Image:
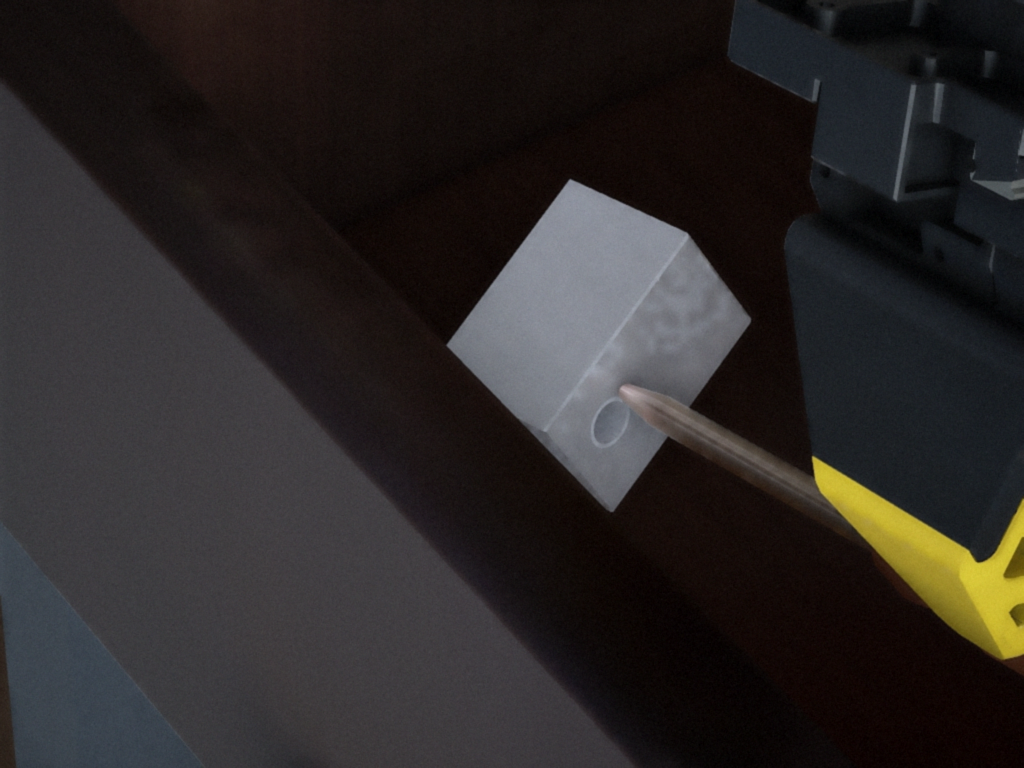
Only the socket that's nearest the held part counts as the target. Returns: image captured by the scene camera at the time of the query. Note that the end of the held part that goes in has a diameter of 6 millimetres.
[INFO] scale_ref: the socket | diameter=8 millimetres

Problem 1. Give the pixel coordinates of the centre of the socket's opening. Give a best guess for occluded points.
(610, 422)
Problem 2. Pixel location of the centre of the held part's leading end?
(625, 391)
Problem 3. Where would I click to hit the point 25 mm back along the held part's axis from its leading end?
(715, 442)
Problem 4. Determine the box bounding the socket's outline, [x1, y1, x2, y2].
[593, 400, 626, 443]
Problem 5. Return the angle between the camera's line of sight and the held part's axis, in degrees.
44.4
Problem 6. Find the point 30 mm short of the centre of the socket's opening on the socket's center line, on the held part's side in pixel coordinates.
(735, 486)
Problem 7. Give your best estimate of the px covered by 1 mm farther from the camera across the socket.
3.5
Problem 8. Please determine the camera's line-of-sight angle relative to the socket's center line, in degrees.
52.6
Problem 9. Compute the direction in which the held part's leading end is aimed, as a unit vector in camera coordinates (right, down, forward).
[-0.59, -0.34, 0.73]
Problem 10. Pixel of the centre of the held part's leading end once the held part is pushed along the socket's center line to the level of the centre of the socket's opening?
(618, 388)
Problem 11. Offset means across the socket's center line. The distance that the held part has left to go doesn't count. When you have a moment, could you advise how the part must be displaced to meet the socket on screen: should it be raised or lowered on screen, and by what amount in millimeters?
Lowered, 5.9 mm
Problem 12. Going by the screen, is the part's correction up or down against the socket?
The correction is down on the screen.
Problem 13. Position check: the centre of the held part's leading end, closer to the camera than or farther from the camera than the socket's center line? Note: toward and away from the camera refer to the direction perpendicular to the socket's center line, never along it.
closer
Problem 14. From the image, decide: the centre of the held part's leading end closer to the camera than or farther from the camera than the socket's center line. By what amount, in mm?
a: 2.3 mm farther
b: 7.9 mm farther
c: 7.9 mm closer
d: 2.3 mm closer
d
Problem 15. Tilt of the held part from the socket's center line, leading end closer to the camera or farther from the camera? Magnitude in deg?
8.2 deg farther
